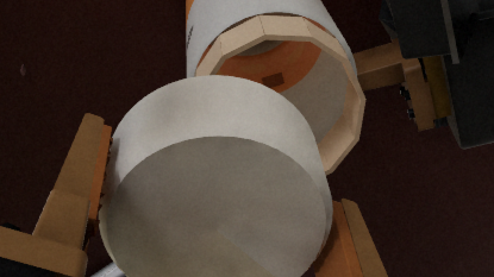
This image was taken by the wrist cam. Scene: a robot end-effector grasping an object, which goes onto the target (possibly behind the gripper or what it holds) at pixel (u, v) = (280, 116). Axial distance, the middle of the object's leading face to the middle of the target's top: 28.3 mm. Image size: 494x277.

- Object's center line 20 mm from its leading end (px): (216, 221)

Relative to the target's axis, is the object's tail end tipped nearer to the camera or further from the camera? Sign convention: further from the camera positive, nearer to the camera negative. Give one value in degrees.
5

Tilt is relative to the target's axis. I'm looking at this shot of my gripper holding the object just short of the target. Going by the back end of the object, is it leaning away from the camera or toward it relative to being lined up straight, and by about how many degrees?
Away from the camera, 5°
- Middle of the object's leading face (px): (213, 171)
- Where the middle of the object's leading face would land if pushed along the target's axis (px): (209, 122)
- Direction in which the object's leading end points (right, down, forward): [-0.04, -0.57, 0.82]
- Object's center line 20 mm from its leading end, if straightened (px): (216, 215)
